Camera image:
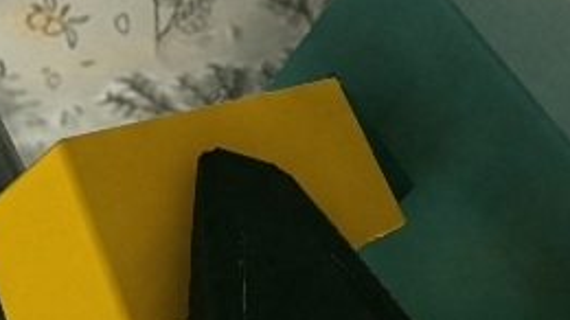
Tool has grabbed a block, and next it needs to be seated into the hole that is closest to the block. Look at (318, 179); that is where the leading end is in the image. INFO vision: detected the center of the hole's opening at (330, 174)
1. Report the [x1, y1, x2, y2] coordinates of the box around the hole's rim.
[259, 70, 415, 276]

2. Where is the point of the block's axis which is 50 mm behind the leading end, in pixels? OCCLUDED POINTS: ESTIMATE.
(44, 275)

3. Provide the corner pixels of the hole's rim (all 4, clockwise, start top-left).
(332, 70), (415, 186), (328, 276), (259, 164)

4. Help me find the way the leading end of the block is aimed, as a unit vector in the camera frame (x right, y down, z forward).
[0.67, -0.10, 0.73]

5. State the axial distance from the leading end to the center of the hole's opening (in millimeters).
13.3 mm

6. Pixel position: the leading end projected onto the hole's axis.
(278, 186)

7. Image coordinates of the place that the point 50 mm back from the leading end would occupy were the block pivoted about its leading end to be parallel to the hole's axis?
(35, 243)

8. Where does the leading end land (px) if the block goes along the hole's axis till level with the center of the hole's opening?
(371, 167)

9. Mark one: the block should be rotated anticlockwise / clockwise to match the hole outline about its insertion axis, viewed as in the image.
anticlockwise

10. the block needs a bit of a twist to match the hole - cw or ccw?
ccw

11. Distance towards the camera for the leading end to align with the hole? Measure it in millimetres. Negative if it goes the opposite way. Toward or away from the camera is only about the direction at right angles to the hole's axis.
-9.8

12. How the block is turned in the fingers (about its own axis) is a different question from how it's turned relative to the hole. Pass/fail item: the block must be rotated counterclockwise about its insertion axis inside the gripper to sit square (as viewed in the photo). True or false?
True

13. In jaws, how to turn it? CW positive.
-3°

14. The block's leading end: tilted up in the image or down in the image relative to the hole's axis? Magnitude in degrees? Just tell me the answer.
up, 4°
